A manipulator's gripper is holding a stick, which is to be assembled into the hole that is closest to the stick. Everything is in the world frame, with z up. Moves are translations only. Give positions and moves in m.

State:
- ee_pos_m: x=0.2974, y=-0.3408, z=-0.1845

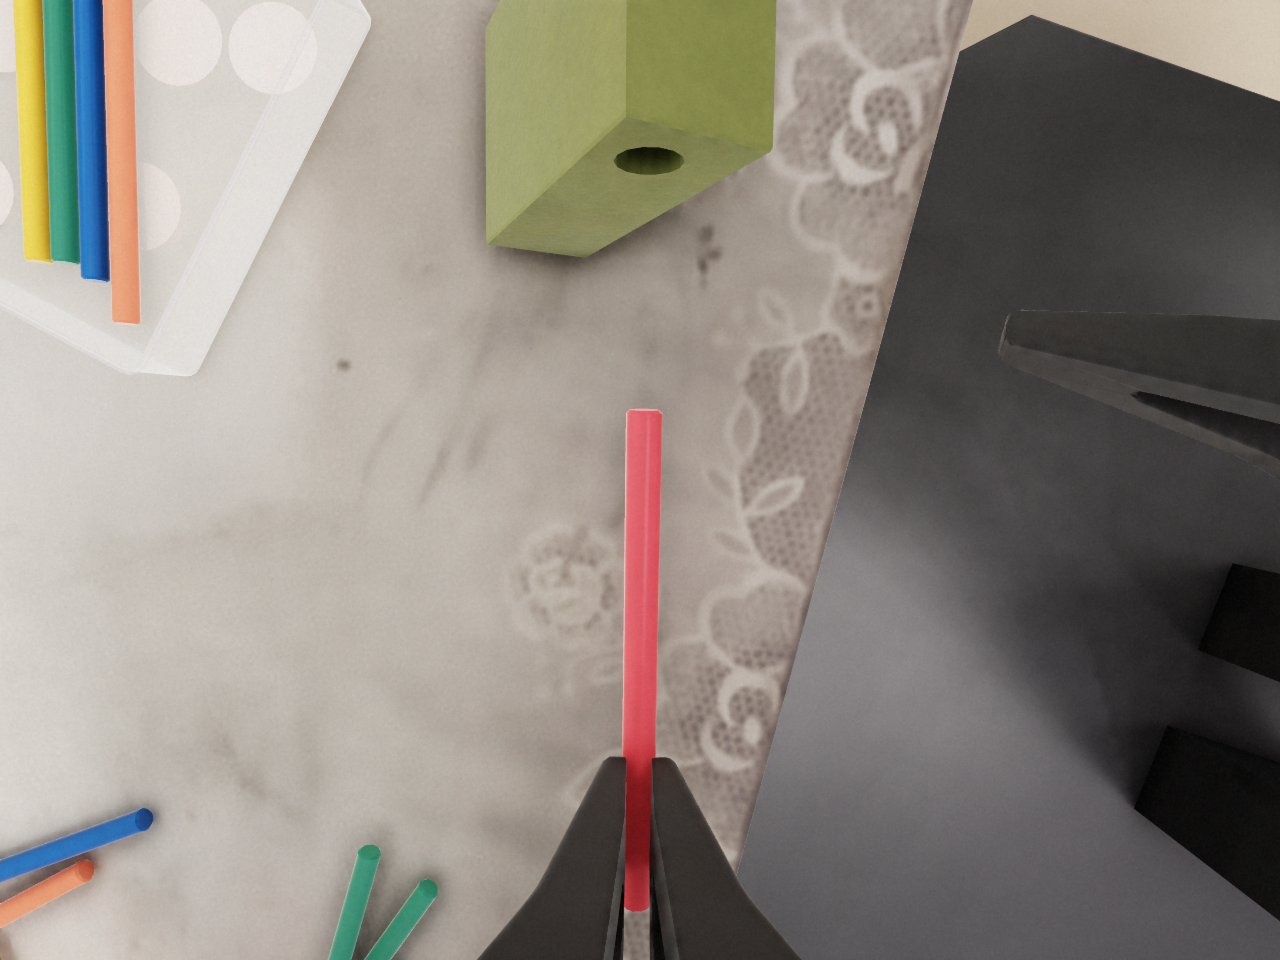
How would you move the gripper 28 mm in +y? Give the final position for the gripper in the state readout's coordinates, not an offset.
x=0.2974, y=-0.3128, z=-0.1845
